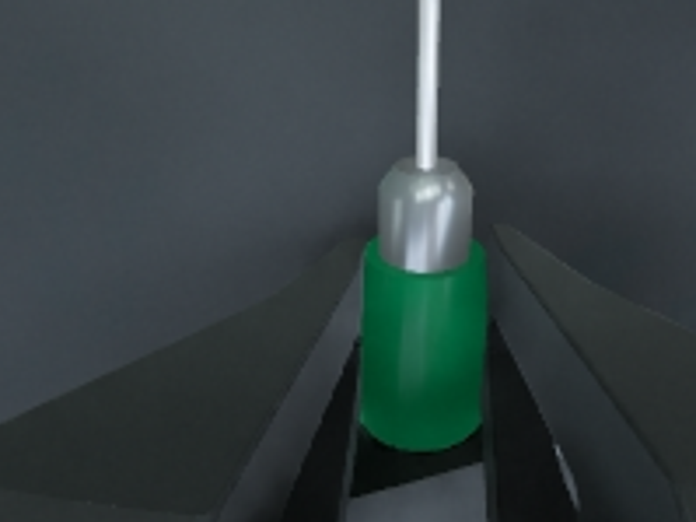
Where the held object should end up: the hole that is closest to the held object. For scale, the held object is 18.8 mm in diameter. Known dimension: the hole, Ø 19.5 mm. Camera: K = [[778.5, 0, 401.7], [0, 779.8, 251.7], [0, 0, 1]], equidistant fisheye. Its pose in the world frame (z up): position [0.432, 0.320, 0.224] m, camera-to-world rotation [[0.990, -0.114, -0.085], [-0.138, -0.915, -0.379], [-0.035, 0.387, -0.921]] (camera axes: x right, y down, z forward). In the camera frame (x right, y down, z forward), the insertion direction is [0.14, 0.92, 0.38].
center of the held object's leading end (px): (420, 414)
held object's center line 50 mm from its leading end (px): (427, 80)
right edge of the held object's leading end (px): (483, 412)
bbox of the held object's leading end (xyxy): [357, 379, 484, 455]
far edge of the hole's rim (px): (419, 382)
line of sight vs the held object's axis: 52°
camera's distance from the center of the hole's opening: 11.9 cm
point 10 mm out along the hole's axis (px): (415, 360)
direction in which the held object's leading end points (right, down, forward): [-0.01, 0.90, 0.43]
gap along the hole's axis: 1.4 mm
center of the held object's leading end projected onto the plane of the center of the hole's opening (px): (421, 422)
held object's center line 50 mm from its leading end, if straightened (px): (368, 80)
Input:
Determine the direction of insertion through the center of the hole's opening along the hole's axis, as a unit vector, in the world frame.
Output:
[0.00, -1.00, 0.00]
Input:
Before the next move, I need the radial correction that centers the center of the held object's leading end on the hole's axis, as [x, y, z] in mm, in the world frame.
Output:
[0.4, 0.0, -1.7]
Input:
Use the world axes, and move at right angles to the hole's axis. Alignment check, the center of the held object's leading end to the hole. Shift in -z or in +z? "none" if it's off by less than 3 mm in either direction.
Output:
none
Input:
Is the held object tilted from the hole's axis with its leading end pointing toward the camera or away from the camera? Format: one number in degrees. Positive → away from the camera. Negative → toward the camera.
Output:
4
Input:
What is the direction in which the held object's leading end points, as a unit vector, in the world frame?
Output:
[-0.15, -0.99, -0.05]
